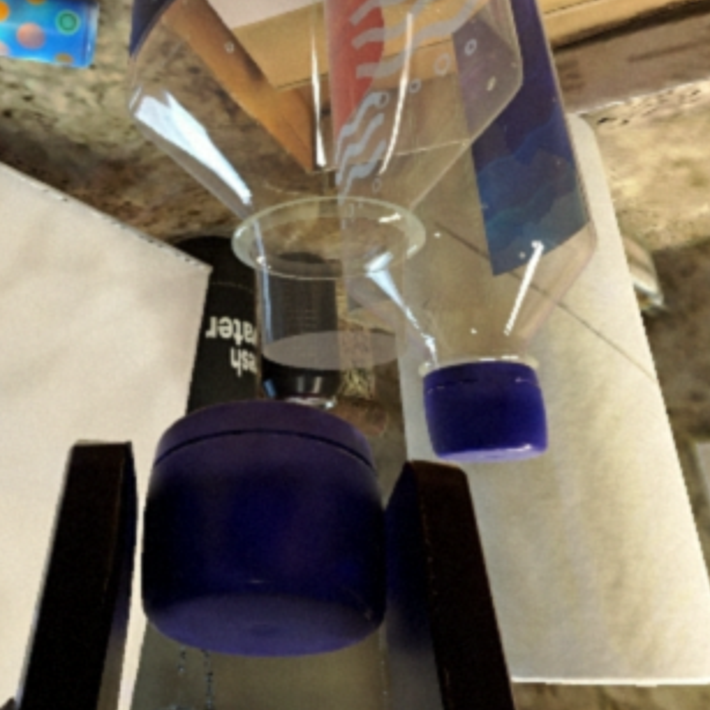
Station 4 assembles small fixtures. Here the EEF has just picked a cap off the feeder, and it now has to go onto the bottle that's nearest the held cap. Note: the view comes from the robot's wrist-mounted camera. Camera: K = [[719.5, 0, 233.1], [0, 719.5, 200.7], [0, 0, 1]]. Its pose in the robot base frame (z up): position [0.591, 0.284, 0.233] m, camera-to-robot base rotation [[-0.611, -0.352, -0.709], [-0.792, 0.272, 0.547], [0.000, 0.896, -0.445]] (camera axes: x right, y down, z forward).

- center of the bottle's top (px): (333, 352)
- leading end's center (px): (263, 452)
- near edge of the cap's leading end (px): (256, 396)
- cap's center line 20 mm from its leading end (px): (262, 611)
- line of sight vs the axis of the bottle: 76 degrees
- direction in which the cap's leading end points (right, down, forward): [0.03, -0.70, 0.71]
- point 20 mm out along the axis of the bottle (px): (342, 489)

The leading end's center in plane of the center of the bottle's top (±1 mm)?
no
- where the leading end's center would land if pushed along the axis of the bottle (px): (261, 341)
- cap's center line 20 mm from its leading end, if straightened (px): (266, 618)

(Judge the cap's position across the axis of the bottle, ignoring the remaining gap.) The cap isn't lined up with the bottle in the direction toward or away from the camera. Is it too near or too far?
Too near

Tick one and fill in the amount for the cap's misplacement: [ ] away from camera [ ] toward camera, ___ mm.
Toward camera, 7.3 mm

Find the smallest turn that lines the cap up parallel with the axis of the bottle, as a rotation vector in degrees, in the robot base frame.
[-10, -16, 0]

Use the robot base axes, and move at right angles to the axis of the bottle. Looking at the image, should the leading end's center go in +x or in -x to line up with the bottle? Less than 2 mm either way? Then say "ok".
-x

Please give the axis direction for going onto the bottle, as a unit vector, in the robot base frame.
[0.00, 0.00, -1.00]

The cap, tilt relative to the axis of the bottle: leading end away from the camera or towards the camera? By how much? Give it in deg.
away, 19 degrees

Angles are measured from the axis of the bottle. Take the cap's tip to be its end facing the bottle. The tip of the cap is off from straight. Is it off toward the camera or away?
away
